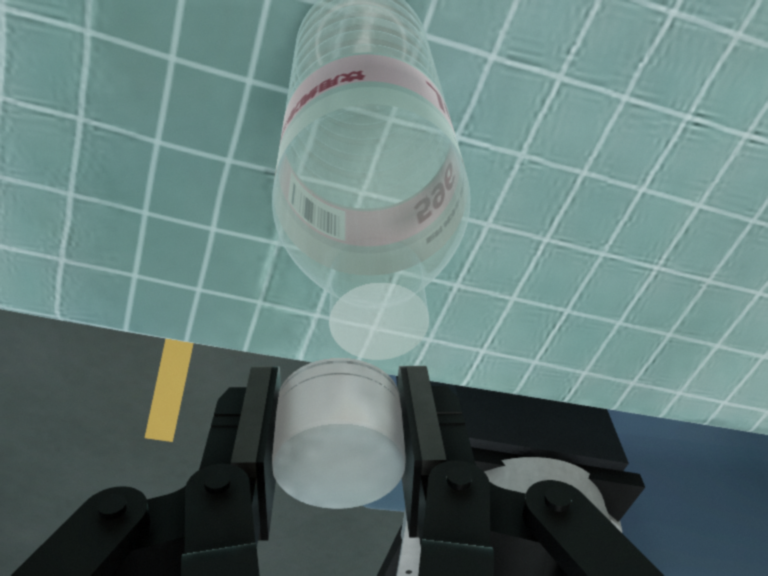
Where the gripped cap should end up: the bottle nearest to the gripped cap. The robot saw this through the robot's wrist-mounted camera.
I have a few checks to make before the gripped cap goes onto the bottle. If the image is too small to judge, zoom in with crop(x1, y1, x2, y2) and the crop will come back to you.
crop(250, 220, 520, 490)
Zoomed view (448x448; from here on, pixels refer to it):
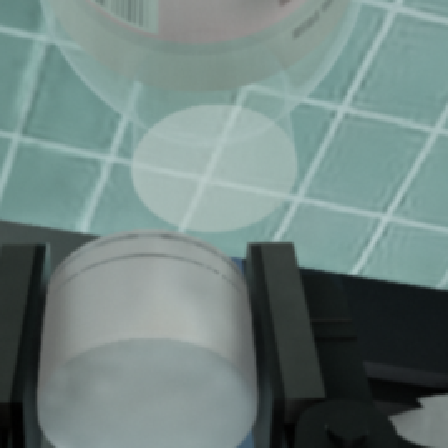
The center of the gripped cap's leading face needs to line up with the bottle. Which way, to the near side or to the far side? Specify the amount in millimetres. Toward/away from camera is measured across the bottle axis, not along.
12 mm to the near side
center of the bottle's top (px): (214, 170)
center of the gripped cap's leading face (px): (147, 303)
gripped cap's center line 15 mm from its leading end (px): (147, 380)
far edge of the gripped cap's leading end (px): (151, 370)
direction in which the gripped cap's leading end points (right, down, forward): [-0.05, -0.60, 0.80]
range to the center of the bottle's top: 18.7 cm
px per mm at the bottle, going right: 6.4
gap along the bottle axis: 17 mm
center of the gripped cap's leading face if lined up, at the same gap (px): (219, 243)
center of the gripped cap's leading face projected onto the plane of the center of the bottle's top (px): (148, 228)
